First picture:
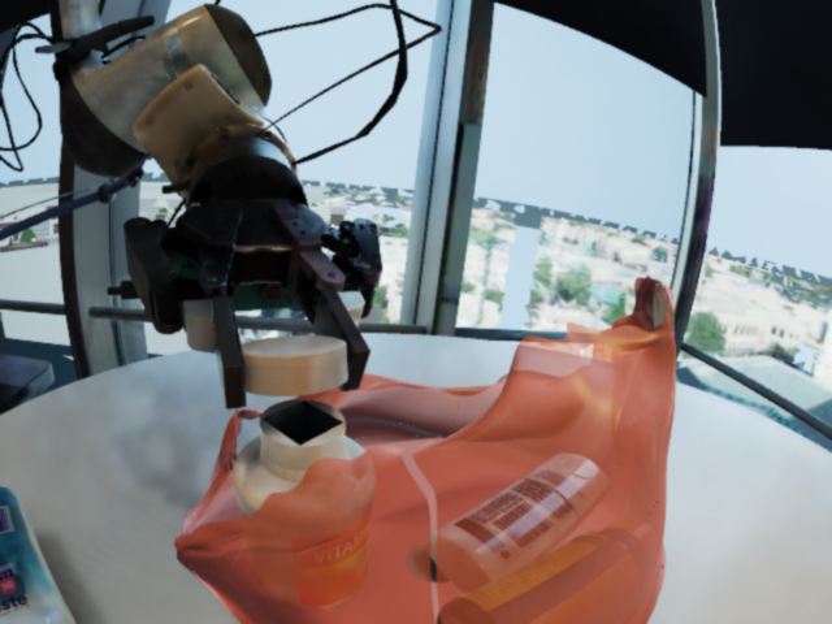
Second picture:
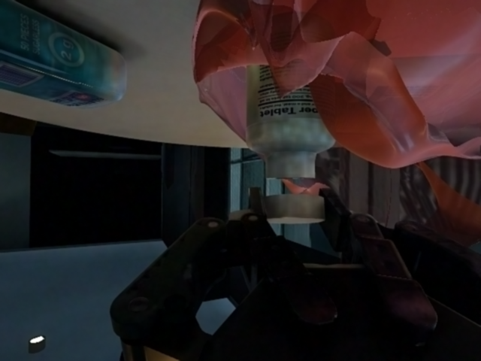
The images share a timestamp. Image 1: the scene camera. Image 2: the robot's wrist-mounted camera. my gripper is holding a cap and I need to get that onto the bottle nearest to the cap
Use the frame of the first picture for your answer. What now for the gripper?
Swing the cap's back end 5 deg right and 12 deg towards the camera, pivoting on its leading end. Move the cap 0.0031 m right and 0.0063 m towards the camera. Then slide it straight on.
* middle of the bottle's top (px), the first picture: (302, 420)
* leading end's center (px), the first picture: (293, 379)
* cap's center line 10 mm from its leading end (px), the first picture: (291, 351)
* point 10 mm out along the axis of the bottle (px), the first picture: (302, 396)
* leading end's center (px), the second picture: (290, 199)
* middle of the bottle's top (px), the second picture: (289, 178)
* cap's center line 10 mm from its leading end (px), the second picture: (290, 216)
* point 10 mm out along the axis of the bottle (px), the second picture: (290, 194)
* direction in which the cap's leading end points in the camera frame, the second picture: [0.01, -0.97, 0.23]
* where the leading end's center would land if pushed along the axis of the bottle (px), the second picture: (290, 178)
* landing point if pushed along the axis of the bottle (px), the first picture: (293, 411)

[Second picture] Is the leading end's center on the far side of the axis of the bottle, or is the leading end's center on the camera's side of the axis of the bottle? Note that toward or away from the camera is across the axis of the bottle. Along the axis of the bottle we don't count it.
camera's side

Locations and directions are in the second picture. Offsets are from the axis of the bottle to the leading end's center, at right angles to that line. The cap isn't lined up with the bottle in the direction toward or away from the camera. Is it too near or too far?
Too near
